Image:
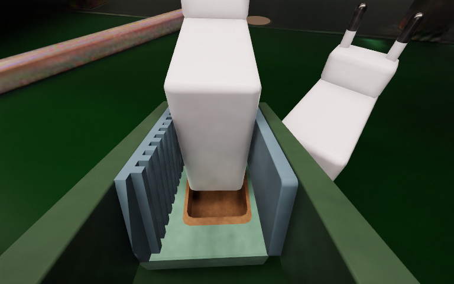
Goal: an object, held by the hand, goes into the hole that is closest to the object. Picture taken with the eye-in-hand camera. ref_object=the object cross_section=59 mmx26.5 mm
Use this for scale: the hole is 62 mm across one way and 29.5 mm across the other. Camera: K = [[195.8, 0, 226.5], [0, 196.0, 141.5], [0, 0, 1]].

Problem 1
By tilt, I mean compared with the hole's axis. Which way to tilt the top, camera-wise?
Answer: Away from the camera.
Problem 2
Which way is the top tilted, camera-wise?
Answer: Toward the camera.
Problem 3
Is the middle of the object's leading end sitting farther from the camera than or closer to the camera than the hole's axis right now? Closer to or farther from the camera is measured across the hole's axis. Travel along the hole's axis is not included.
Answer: farther
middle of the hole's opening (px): (216, 163)
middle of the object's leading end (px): (216, 146)
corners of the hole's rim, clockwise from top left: (195, 127), (237, 126), (248, 215), (186, 218)
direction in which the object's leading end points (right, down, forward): [-0.03, 0.63, 0.78]
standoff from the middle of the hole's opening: 5.0 mm
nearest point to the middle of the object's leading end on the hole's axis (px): (216, 158)
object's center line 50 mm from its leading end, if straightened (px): (213, 65)
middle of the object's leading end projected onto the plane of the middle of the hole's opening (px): (216, 151)
